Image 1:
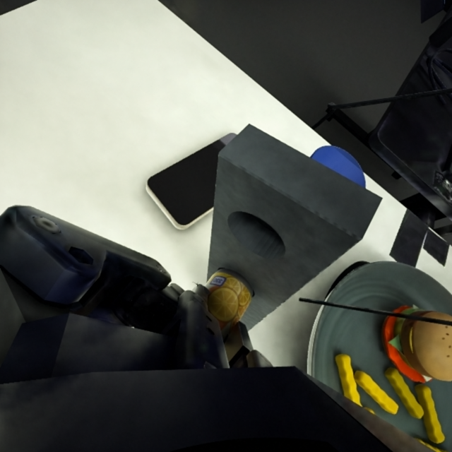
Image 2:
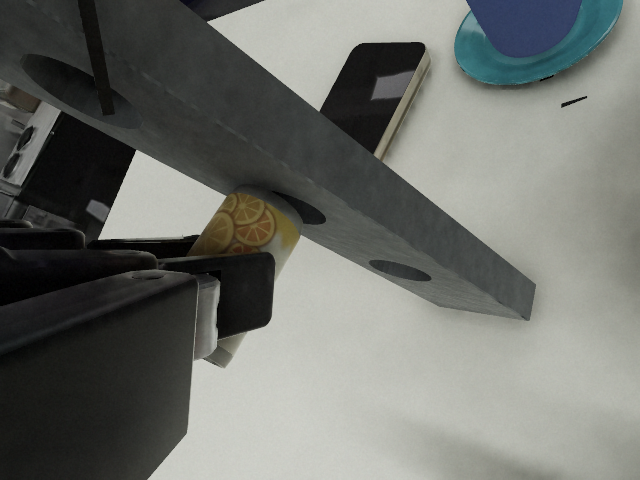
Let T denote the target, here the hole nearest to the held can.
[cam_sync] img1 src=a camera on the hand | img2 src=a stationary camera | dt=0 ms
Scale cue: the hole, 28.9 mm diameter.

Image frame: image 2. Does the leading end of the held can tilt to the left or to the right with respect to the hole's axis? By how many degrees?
Right, 11°

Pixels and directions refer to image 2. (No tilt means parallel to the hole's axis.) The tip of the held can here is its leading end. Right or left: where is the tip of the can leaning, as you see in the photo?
right

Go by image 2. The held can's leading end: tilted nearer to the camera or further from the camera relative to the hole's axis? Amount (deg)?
Further, 10°

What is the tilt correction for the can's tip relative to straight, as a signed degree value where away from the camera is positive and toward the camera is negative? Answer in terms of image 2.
-10°

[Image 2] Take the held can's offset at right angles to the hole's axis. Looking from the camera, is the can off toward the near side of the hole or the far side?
Near side

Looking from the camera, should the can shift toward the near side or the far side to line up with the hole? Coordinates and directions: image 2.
Far side
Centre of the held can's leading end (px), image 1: (234, 284)
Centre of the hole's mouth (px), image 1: (235, 282)
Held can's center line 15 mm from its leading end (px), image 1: (221, 302)
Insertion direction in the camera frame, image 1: [0.58, -0.69, 0.44]
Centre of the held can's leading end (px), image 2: (269, 209)
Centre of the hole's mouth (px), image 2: (286, 208)
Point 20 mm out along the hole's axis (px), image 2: (268, 261)
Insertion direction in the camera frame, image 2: [0.30, -0.93, 0.23]
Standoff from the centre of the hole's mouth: 3.5 mm
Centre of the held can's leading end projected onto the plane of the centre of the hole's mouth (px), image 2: (272, 200)
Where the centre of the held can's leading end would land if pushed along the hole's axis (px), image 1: (237, 279)
